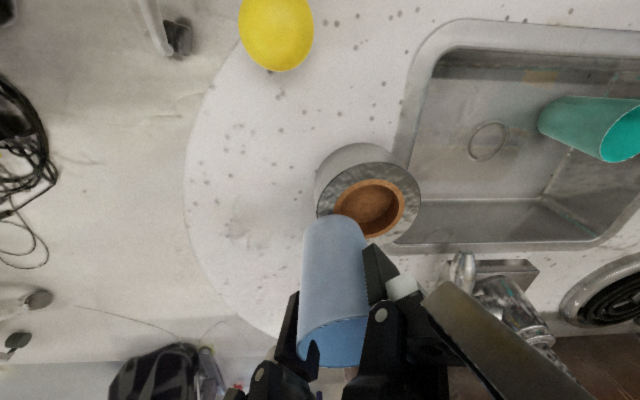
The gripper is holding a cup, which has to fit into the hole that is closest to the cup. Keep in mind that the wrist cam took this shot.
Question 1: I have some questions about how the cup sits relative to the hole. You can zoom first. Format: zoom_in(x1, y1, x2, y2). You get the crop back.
zoom_in(170, 130, 440, 400)
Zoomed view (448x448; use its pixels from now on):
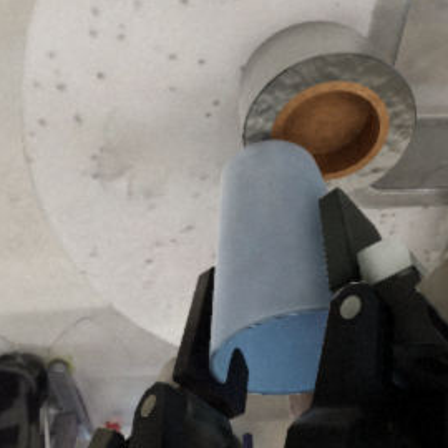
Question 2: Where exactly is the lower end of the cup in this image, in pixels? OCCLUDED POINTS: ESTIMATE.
(268, 175)
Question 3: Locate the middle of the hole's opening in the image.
(330, 134)
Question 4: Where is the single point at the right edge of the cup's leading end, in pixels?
(315, 162)
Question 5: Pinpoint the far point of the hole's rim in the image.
(339, 171)
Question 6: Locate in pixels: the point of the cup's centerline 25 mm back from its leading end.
(278, 227)
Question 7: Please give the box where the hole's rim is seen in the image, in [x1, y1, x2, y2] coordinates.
[280, 90, 379, 174]
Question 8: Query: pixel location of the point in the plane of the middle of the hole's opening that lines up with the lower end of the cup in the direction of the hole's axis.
(265, 159)
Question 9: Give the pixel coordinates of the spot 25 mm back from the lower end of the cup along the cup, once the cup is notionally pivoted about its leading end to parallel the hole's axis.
(277, 223)
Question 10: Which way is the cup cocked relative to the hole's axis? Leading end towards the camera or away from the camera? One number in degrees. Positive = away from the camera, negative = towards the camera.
-5
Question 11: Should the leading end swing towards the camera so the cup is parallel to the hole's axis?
No
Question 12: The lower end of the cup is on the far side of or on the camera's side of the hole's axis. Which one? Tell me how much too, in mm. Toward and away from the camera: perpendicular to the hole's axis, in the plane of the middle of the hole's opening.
2.6 mm to the far side
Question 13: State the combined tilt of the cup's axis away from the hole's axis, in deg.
5
